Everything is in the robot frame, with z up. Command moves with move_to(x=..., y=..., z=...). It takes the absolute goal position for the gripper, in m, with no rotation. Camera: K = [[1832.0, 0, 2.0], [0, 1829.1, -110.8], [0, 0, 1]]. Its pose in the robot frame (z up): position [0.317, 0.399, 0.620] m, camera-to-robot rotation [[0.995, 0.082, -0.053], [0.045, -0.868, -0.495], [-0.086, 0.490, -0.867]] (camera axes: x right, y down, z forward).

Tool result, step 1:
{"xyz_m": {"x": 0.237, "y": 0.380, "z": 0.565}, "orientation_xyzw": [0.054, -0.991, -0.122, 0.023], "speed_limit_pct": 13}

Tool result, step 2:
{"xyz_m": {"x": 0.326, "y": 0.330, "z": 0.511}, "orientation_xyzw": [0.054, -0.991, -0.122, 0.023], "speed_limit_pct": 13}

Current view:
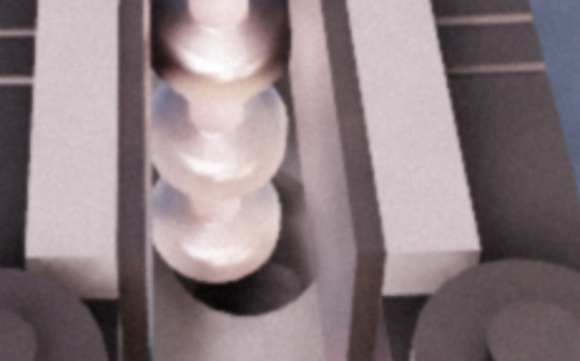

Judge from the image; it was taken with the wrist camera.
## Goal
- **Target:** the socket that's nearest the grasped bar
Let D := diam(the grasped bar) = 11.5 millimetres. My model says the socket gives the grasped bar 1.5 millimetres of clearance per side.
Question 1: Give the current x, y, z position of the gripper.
{"x": 0.326, "y": 0.330, "z": 0.511}

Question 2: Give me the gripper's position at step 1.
{"x": 0.237, "y": 0.380, "z": 0.565}

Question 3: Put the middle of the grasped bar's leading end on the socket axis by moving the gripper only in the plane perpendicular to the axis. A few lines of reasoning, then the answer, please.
Now at {"x": 0.326, "y": 0.330, "z": 0.511}
Move by {"x": 0.003, "y": 0.000, "z": 0.000}
x: 0.326 + 0.003 = 0.329
y: 0.330 + 0.000 = 0.330
z: 0.511 + 0.000 = 0.511
So: move_to(x=0.329, y=0.330, z=0.511)
